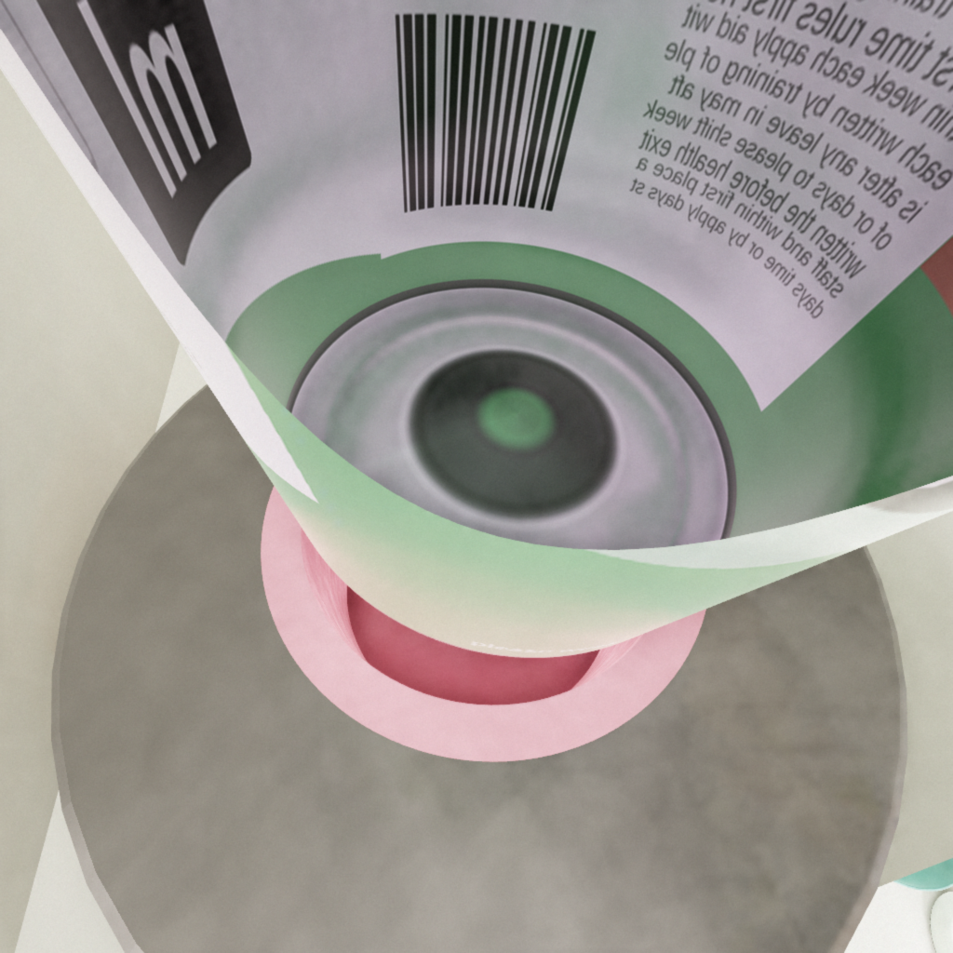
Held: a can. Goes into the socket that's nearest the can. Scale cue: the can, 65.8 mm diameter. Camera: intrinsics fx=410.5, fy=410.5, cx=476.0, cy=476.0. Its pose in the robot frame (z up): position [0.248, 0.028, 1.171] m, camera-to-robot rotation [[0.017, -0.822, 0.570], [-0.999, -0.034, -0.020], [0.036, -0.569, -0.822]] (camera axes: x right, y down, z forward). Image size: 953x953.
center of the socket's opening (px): (488, 499)
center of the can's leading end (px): (511, 433)
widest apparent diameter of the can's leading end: 424 px
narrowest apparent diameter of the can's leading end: 345 px
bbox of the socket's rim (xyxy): [301, 376, 672, 705]
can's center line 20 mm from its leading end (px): (542, 329)
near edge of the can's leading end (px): (482, 650)
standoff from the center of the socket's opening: 18 mm
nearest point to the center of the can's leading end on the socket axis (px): (495, 439)
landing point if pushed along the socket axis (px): (502, 493)

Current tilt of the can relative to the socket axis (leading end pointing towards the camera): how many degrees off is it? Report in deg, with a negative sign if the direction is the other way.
-3

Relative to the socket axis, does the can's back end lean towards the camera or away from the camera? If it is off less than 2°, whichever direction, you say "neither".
towards

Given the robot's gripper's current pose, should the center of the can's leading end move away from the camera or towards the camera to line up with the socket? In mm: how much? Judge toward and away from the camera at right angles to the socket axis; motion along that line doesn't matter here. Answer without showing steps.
2 mm towards

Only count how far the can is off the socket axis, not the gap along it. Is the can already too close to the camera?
No

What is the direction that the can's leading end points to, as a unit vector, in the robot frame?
[0.07, 0.07, -1.00]

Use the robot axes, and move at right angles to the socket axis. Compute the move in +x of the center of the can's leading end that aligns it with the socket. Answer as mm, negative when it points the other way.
-1

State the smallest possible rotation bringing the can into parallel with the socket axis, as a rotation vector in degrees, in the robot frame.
[-4, 4, 0]
